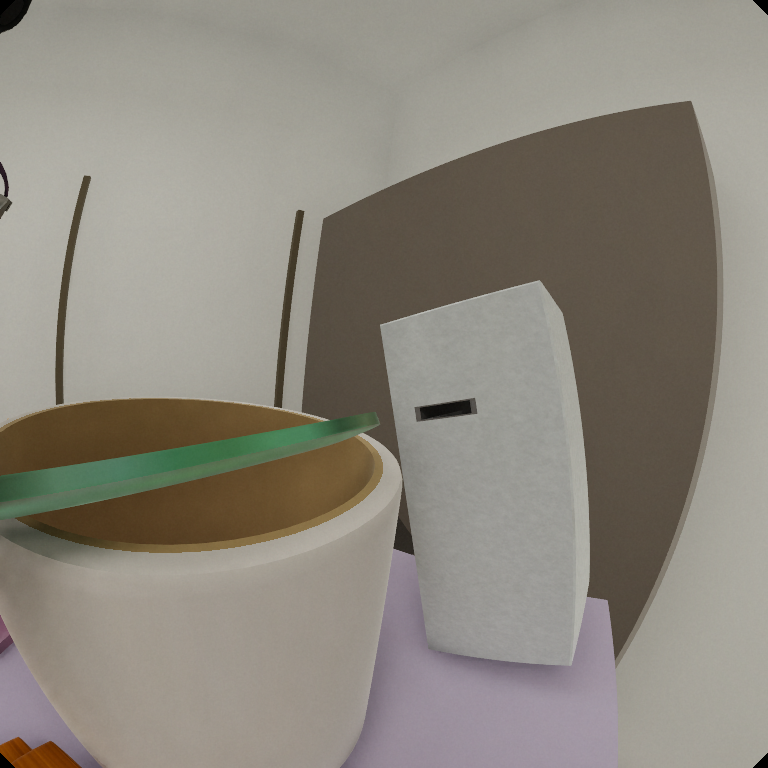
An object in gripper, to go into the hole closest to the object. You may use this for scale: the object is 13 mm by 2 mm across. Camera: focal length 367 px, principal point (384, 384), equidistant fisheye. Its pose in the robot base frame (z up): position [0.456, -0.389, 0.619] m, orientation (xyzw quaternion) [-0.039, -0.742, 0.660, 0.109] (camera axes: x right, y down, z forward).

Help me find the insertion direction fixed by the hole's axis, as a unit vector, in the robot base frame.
[-0.72, -0.70, 0.00]
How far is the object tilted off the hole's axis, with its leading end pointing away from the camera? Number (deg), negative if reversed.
0
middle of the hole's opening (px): (444, 410)
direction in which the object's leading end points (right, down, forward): [0.54, -0.05, 0.84]
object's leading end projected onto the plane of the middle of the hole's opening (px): (443, 410)
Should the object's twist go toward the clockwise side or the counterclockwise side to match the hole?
clockwise
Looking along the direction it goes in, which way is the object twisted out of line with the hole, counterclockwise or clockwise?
It's twisted 14° counterclockwise out of line.
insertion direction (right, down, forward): [0.56, -0.03, 0.83]
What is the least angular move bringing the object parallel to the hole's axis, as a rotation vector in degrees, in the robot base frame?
[1, -1, -1]
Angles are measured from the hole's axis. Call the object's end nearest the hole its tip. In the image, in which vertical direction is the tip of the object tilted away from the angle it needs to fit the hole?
Up
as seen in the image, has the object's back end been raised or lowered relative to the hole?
it's been lowered.
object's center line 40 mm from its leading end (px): (135, 477)
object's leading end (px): (362, 426)
